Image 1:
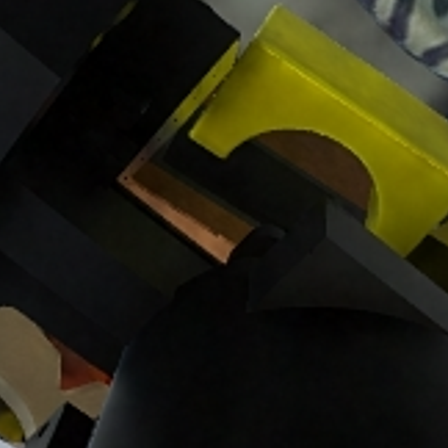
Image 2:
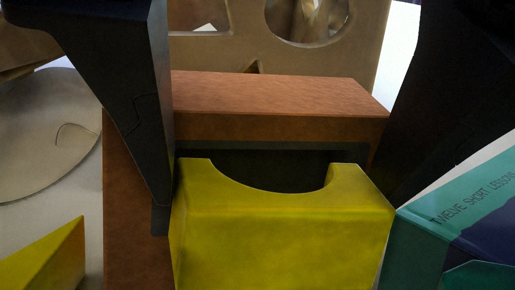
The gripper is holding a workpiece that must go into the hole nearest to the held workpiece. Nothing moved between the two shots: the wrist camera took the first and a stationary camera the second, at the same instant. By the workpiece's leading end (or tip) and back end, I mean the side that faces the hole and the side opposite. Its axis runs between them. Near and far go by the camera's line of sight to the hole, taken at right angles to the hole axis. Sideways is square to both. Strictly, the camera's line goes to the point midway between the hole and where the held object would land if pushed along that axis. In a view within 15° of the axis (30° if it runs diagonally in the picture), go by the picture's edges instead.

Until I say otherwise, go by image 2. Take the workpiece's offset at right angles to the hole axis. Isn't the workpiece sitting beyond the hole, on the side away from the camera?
No
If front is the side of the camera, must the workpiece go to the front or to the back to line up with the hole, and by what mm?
To the back, 3 mm.
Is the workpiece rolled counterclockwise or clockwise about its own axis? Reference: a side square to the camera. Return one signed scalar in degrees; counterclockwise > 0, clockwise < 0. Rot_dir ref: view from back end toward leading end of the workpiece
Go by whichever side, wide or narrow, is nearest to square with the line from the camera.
-30
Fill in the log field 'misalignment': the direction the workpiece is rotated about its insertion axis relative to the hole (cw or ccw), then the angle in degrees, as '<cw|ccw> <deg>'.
cw 3
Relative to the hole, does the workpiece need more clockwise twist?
No.
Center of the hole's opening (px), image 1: [276, 194]
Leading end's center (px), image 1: [302, 176]
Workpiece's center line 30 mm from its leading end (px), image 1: [371, 91]
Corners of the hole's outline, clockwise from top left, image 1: [192, 103], [371, 221], [368, 290], [161, 160]
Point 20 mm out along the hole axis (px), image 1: [320, 142]
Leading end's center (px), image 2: [263, 198]
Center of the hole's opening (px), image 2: [261, 189]
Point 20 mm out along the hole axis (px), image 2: [274, 221]
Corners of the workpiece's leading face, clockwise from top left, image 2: [176, 155], [357, 162], [338, 235], [167, 236]
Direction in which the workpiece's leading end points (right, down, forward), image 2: [-0.23, -0.43, 0.88]
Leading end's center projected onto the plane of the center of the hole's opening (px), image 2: [257, 183]
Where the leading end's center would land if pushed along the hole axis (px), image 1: [280, 202]
